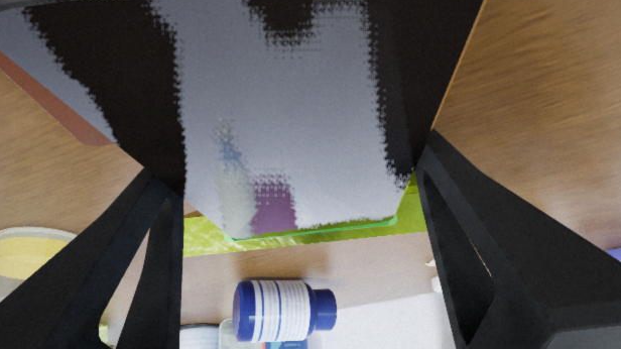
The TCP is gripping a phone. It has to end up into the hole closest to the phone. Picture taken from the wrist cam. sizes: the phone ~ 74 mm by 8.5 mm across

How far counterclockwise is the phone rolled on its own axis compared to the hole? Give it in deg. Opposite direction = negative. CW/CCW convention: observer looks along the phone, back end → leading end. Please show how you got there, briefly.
Across its leading end, its midline runs from (240, 231) to (384, 213)
Matched to the hole, that would run from (240, 230) to (384, 214)
So it's rolled about 1° counterclockwise
So: 1

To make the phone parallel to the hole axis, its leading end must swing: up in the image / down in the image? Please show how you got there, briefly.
Leading end at (312, 222)
50 mm back along its center line: (302, 190)
If it were straight, that would be at (303, 243)
The difference has a component of 52.3 px up in the image
At about 2.88 px/mm, that's 52.3 / 2.88 = 18.2 mm
Its back end leans asin(18.2 / 50) = 21° that way, so its leading end points down in the image
So: up

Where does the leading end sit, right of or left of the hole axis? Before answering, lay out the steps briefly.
Leading end at (312, 222), hole at (309, 223)
Gap along the axis ≈ 4.3 mm
Pushed straight in, it lands at (313, 221)
Its miss has a component of 4.0 px right
Scale that way ≈ 2.15 px/mm
Offset = 4.0 / 2.15 = 1.9 mm
So: right

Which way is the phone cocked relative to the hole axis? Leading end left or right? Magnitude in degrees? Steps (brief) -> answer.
Leading end at (312, 222)
50 mm back along its center line: (302, 190)
If it were straight, that would be at (303, 243)
The difference has a component of 2.1 px left
At about 2.88 px/mm, that's 2.1 / 2.88 = 0.7 mm
Its back end leans asin(0.7 / 50) = 1° that way, so its leading end points right
So: right, 1 degree

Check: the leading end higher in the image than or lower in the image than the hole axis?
higher

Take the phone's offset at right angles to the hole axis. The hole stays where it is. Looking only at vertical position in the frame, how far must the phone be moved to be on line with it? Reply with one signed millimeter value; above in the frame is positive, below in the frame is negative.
-1.0 mm

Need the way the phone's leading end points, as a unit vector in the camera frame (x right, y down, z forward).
[0.06, 0.34, 0.94]

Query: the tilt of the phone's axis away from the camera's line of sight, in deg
14 degrees

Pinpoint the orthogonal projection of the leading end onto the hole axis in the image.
(308, 224)

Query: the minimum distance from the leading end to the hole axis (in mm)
2.1 mm
